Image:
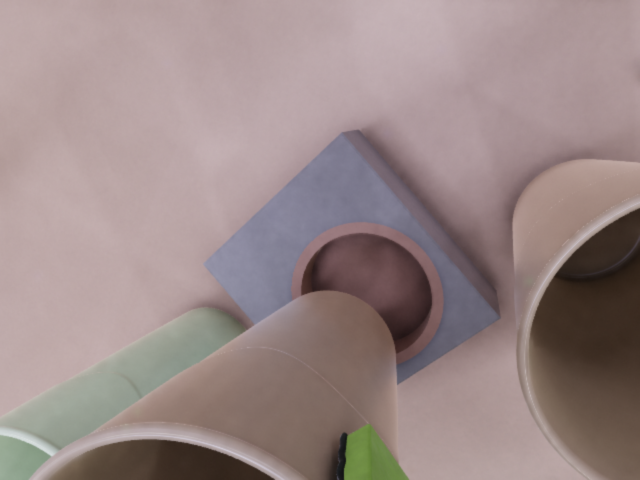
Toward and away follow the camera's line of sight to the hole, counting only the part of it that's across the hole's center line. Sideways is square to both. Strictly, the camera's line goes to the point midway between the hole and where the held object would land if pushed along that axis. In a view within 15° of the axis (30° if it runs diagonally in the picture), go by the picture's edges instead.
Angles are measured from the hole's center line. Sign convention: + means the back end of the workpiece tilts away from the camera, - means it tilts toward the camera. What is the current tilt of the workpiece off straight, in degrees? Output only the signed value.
-7

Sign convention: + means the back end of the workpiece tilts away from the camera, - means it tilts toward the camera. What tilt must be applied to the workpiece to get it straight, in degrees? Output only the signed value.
+7

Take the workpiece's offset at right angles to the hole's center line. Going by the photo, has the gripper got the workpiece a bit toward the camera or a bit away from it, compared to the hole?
A bit away from the camera, 27.3 mm.

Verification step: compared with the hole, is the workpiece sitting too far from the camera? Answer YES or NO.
YES

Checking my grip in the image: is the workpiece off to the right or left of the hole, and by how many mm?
Left, 1.0 mm

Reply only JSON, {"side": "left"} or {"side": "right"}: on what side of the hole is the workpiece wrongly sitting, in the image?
{"side": "left"}

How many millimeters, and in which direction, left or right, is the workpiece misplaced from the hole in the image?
1.0 mm, left
